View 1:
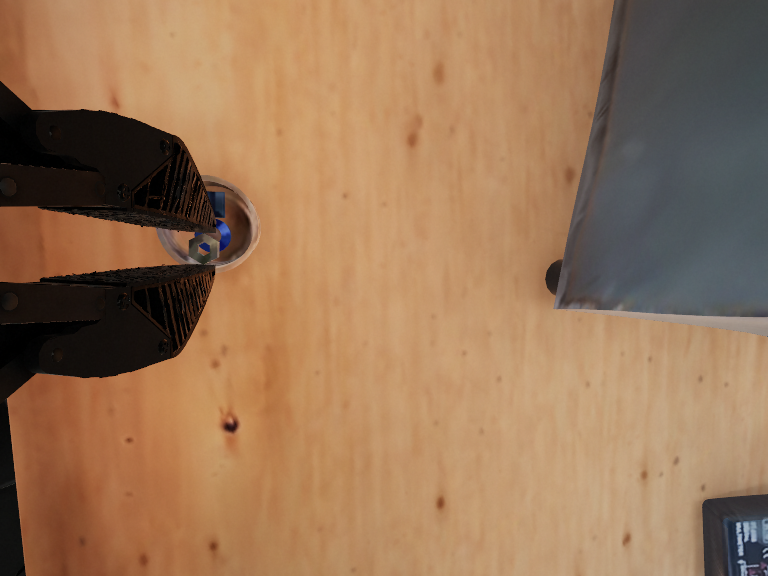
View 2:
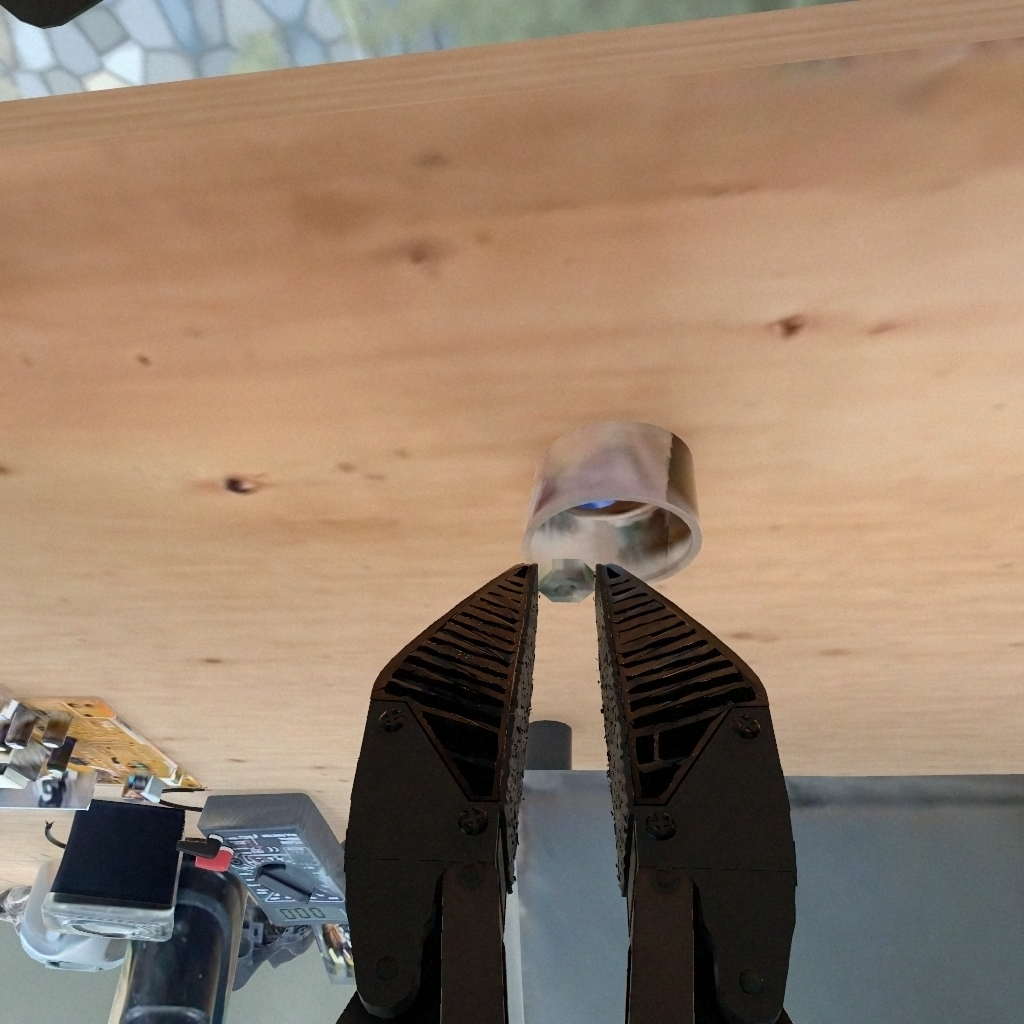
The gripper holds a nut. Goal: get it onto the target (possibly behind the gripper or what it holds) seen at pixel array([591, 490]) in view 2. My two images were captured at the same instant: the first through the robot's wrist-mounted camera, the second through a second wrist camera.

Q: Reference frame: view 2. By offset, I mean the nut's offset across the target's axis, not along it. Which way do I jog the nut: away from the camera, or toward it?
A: toward

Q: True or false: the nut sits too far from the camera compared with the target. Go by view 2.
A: True

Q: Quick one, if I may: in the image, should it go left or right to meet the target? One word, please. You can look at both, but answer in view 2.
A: right
